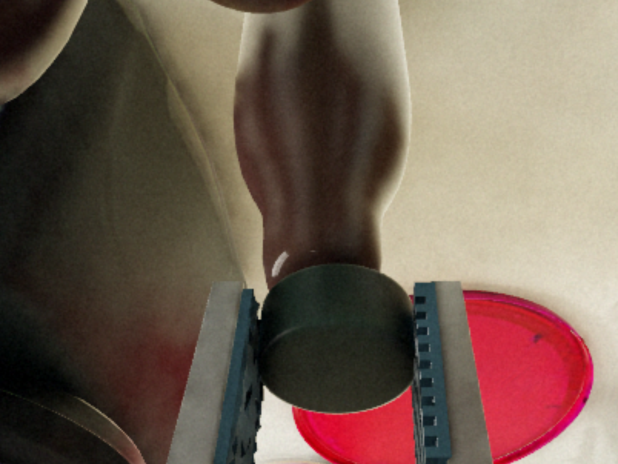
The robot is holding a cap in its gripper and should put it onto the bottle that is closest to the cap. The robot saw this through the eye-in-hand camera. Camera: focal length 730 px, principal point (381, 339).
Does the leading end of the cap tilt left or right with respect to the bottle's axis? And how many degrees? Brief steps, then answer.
Leading end at (338, 314)
10 mm back along its center line: (338, 353)
If it were straight, that would be at (338, 352)
The difference has a component of 0.3 px left
At about 5.02 px/mm, that's 0.3 / 5.02 = 0.1 mm
Its tail end leans asin(0.1 / 10) = 1° that way, so its leading end points right
Final answer: right, 1 degree

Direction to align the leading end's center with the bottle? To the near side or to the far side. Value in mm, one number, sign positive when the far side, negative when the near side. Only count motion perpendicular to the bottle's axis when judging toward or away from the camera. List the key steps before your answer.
Leading end at (338, 314), bottle at (322, 289)
Gap along the axis ≈ 10.6 mm
Pushed straight on, it lands at (337, 278)
Its miss has a component of 11.1 px to the near side
Scale that way ≈ 3.2 px/mm
Offset = 11.1 / 3.2 = 3.5 mm
Final answer: 3.5

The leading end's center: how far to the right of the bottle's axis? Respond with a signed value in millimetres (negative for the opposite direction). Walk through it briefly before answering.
Leading end at (338, 314), bottle at (322, 289)
Gap along the axis ≈ 10.6 mm
Pushed straight on, it lands at (337, 278)
Its miss has a component of 14.7 px right
Scale that way ≈ 4.58 px/mm
Offset = 14.7 / 4.58 = 3.2 mm
Final answer: 3.2

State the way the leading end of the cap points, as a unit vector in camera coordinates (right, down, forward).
[-0.04, -0.79, 0.61]

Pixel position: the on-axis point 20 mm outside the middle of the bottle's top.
(322, 360)
